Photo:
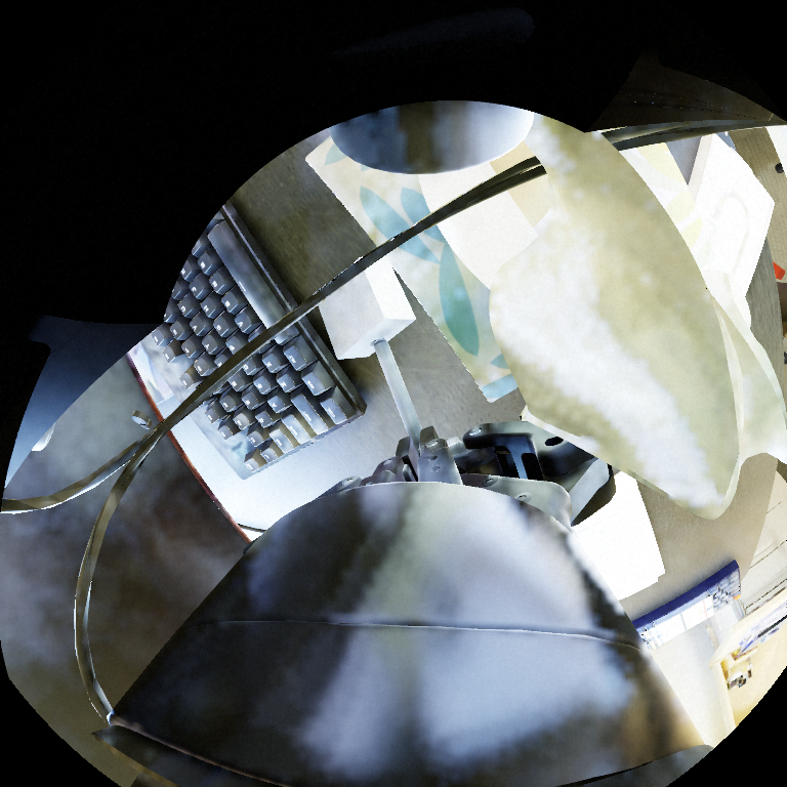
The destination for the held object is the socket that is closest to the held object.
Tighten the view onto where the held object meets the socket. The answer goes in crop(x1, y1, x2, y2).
crop(320, 280, 430, 390)
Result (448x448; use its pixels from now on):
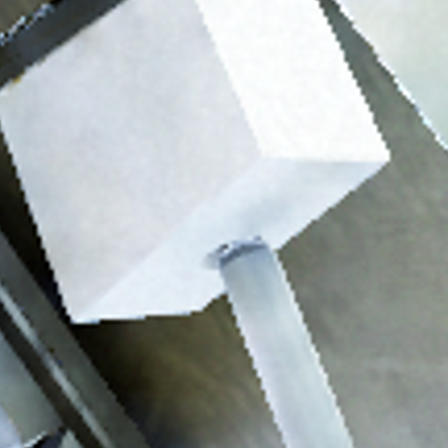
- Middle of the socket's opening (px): (231, 253)
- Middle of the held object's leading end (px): (238, 241)
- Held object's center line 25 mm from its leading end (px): (301, 400)
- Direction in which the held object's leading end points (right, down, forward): [-0.36, -0.92, 0.17]
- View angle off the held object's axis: 71°
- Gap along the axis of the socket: 1.8 mm
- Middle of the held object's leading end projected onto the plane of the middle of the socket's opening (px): (234, 230)
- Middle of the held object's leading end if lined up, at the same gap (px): (235, 264)

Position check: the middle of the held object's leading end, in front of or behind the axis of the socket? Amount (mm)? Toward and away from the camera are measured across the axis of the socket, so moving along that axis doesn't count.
In front, 9.0 mm
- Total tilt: 1°
